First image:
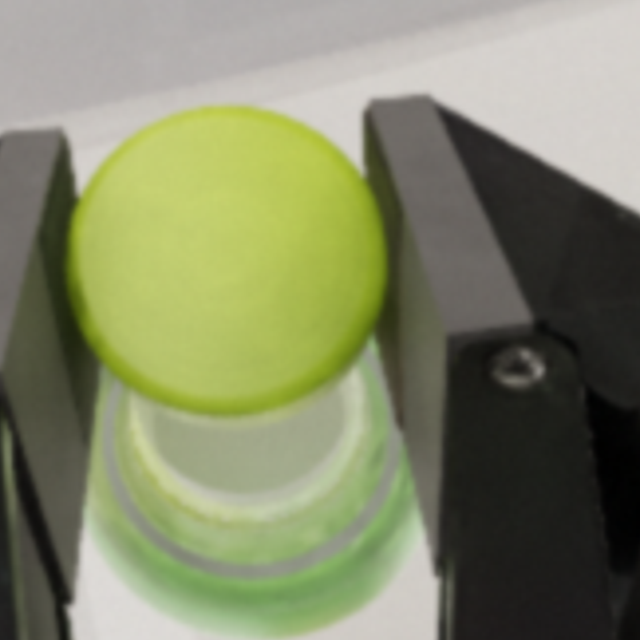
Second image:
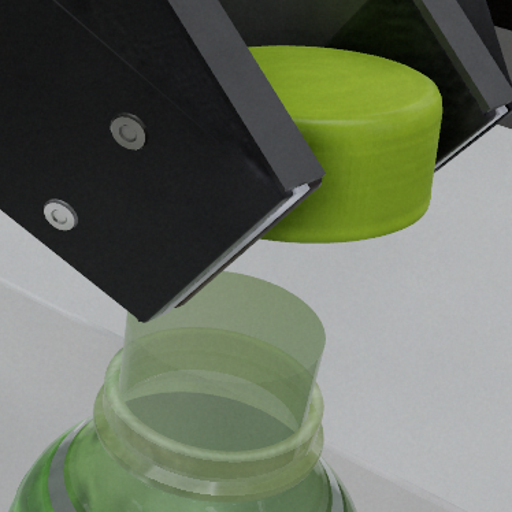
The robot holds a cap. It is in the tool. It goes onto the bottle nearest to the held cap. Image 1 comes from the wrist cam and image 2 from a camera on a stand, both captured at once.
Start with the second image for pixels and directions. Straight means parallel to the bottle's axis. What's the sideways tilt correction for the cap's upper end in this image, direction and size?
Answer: Right, 6°
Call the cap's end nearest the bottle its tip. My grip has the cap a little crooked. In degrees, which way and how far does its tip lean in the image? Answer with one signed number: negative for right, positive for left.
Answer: -6°
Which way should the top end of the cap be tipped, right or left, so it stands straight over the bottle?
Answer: It should be tipped right.
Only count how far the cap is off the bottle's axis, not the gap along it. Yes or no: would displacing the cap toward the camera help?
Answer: No
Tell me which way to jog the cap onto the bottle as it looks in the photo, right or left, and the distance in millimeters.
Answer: Left, 5 millimeters
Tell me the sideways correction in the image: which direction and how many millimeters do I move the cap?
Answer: Left, 5 mm
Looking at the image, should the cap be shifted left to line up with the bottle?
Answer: Yes
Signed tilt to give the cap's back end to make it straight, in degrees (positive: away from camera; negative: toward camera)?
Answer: -5°
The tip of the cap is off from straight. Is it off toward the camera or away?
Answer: toward
